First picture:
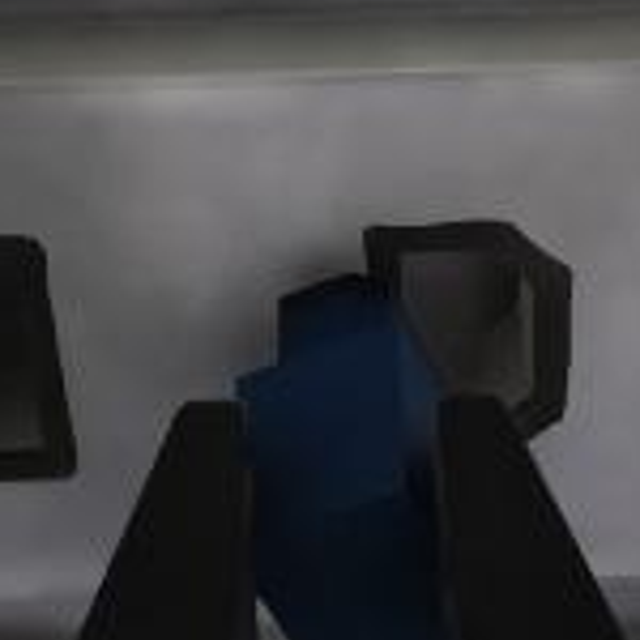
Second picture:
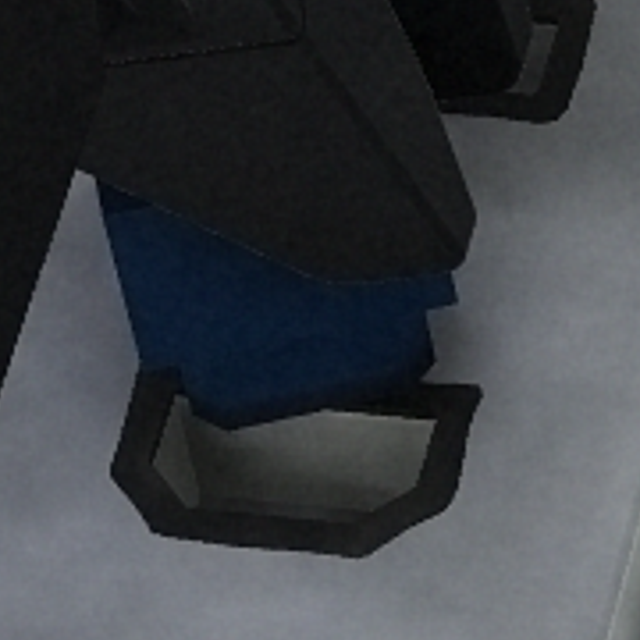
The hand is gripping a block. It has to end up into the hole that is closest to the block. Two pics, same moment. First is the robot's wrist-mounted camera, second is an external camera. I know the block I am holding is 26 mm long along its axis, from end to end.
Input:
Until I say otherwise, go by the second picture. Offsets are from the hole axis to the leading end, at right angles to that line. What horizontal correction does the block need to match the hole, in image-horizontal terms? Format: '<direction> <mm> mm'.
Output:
left 3 mm
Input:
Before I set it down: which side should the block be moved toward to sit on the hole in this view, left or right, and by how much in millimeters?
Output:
Left, 3 millimeters
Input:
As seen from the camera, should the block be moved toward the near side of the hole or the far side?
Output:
near
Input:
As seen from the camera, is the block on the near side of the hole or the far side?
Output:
far
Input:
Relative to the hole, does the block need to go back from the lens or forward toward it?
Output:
Forward toward the lens, 6 mm.
